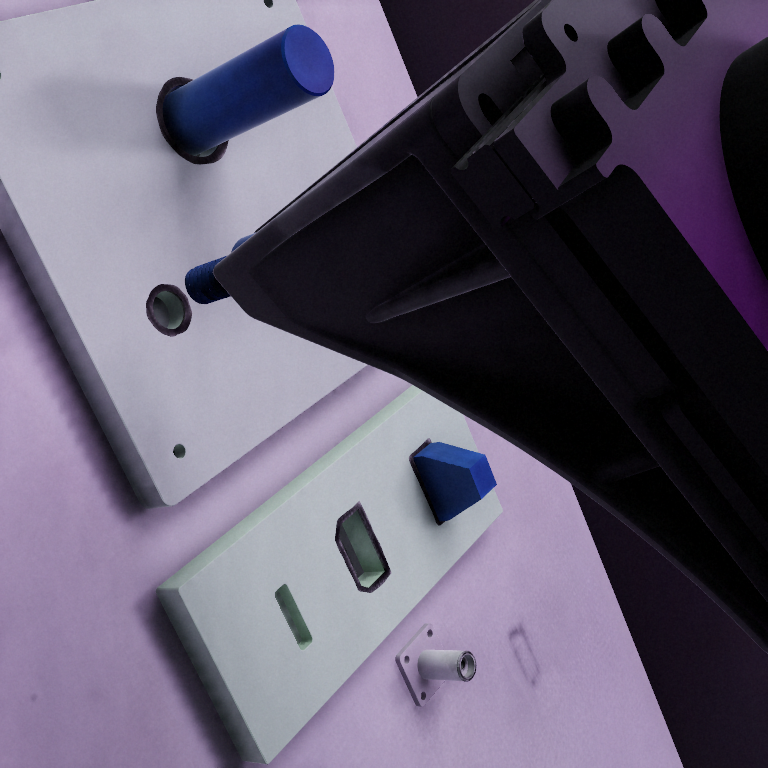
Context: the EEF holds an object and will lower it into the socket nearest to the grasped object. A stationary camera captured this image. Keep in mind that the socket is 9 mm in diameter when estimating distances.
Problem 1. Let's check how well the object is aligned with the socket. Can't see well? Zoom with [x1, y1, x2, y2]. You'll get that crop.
[70, 190, 270, 390]
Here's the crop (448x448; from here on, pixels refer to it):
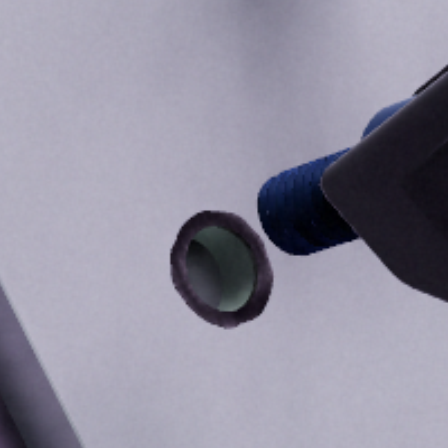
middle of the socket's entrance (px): (222, 268)
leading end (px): (291, 214)
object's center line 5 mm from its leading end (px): (325, 203)
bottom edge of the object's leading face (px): (306, 255)
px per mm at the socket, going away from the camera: 7.7
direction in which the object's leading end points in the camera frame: [-0.74, 0.15, 0.65]
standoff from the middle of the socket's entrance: 24.5 mm
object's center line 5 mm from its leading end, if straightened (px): (325, 203)
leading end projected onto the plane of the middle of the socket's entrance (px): (141, 265)
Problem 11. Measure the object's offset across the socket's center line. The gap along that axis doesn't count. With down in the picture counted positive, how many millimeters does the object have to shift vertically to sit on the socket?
2.9 mm
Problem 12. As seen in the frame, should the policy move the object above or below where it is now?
Below
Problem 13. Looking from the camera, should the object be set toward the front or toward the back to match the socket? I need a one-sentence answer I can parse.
It should be set toward the back.
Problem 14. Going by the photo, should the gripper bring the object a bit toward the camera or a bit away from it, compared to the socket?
A bit away from the camera, 9.5 mm.
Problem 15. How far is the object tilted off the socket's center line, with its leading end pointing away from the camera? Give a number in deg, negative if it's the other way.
-1
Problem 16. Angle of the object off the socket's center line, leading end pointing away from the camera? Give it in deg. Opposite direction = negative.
-1
